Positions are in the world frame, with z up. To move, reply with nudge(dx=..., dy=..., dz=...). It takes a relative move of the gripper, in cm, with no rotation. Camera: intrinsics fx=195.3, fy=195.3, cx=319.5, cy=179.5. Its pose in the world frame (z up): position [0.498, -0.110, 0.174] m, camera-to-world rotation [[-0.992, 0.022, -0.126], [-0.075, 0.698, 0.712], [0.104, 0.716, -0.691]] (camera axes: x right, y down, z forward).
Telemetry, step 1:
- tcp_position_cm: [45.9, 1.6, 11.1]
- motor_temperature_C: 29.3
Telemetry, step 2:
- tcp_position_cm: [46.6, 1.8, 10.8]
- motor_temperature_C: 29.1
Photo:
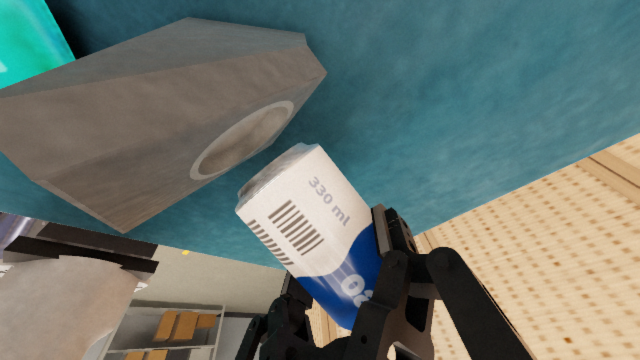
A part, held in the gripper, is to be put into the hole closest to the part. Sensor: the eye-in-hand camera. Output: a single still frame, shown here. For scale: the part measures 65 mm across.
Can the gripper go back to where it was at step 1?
nudge(dx=-0.7, dy=-0.2, dz=0.3)
